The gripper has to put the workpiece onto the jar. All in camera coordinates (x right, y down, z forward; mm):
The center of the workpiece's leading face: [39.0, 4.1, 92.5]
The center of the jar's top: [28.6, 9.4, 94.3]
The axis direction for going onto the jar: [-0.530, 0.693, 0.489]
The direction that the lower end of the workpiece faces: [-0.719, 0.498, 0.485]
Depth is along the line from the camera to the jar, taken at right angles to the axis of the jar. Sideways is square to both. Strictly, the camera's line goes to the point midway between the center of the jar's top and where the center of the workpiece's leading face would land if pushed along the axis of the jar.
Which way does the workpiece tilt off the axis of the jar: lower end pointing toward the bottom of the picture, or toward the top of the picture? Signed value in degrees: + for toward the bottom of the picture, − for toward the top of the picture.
-15

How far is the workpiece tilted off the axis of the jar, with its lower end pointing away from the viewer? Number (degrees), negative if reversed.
-4

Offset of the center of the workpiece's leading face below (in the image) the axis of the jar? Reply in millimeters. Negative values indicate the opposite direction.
3.6

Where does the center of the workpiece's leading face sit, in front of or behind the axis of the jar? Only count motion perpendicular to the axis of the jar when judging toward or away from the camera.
behind
